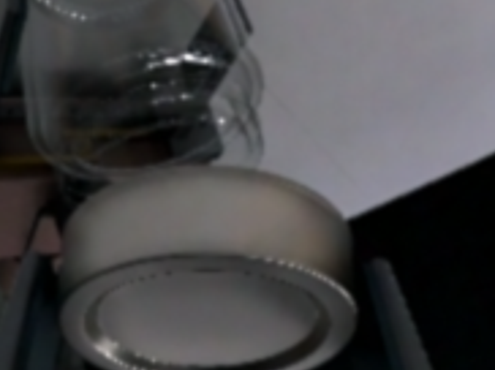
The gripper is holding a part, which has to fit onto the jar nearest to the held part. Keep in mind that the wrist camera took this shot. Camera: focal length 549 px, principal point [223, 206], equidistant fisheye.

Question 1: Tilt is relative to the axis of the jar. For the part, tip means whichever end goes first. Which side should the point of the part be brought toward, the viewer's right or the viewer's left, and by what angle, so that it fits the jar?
The viewer's left, 13.5°

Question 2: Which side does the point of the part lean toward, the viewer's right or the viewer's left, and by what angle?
The viewer's right, 13.5°

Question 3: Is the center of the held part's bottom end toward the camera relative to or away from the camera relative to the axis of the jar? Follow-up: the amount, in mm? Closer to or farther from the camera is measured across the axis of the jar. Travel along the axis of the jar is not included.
toward, 11 mm

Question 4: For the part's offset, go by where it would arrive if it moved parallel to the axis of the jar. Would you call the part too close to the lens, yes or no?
Yes

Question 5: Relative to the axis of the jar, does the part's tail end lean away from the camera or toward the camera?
toward

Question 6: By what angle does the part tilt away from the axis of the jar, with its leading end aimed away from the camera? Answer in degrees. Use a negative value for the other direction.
+17.6

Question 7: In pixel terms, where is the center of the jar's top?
[165, 178]

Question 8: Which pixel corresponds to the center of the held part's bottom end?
[207, 264]

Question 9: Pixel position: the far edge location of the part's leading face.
[214, 328]

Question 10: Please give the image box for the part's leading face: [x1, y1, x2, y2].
[62, 162, 352, 328]

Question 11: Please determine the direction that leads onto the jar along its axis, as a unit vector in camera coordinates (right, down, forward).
[-0.27, -0.89, 0.37]

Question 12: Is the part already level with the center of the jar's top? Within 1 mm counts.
no

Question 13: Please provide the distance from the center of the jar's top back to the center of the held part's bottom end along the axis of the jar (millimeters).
32 mm

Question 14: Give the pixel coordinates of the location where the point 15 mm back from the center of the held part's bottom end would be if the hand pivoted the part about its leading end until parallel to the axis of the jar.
[223, 320]

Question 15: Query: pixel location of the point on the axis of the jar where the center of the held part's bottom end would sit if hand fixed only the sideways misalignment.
[192, 280]

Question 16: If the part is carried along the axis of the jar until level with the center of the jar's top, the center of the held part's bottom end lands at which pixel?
[176, 156]
